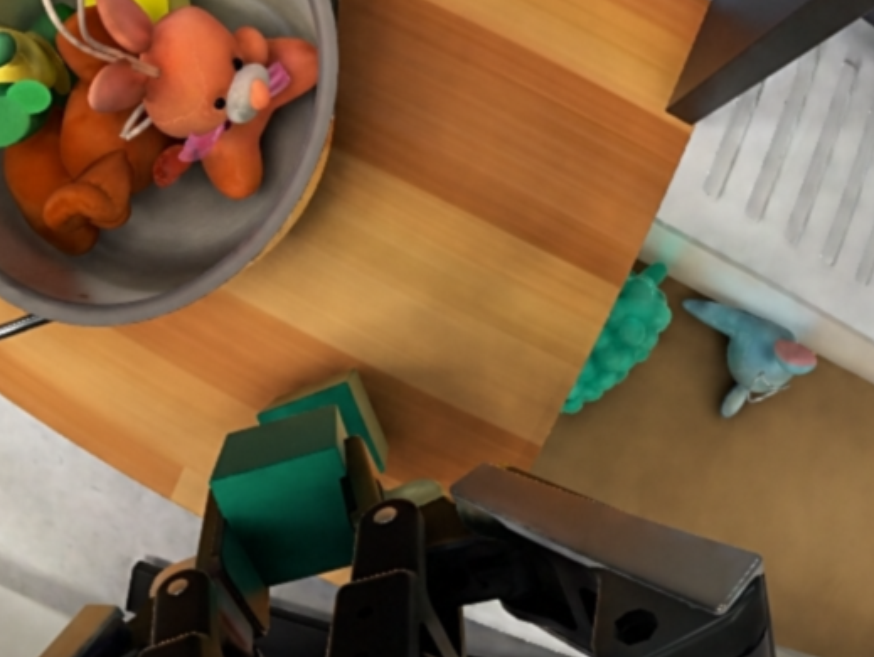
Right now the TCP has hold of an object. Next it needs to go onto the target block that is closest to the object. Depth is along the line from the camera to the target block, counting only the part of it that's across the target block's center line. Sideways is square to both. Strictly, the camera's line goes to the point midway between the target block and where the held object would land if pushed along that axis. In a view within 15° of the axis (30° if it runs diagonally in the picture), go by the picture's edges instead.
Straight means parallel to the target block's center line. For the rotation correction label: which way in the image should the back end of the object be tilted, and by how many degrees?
Left, 9.6°

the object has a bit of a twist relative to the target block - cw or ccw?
cw

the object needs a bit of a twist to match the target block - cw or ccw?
ccw

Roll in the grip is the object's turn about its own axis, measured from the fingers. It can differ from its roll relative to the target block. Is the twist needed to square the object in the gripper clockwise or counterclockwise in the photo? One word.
counterclockwise

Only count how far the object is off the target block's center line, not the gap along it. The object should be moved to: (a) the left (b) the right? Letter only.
b

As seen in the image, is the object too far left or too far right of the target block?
Too far left

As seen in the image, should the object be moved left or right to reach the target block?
Right

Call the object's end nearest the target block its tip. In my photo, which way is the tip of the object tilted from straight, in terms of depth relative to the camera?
Toward the camera

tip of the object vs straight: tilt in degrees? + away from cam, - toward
-3.8°

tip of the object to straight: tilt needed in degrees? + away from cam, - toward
+3.8°
